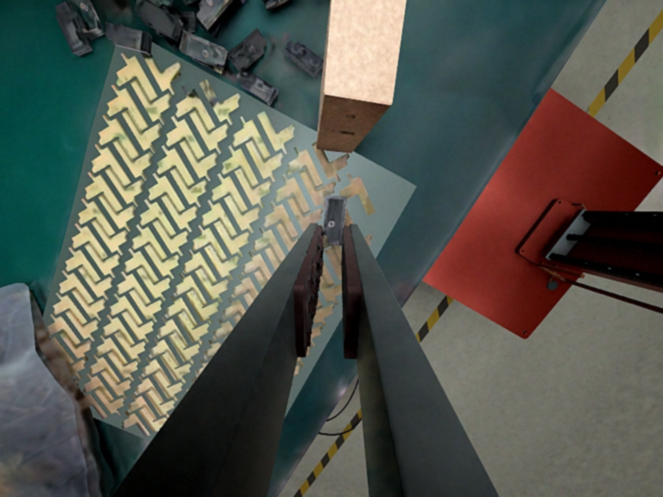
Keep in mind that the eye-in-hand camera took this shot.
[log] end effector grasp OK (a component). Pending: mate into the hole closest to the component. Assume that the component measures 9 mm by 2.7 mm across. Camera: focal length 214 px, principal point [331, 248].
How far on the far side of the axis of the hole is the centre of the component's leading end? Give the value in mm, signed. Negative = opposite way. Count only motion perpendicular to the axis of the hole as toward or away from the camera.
-3.1
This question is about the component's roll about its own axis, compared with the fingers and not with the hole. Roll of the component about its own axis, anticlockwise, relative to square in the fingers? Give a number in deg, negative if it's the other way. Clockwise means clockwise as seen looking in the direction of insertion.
6
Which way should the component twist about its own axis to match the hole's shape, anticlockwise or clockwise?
clockwise
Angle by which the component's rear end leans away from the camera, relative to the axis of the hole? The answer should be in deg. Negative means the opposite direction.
0
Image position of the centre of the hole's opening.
[342, 132]
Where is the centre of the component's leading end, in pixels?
[336, 195]
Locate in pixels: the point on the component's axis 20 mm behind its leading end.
[332, 242]
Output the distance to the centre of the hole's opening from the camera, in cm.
10.1 cm
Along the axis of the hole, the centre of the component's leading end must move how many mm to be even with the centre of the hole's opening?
26.0 mm
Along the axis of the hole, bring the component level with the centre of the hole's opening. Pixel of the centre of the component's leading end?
[343, 129]
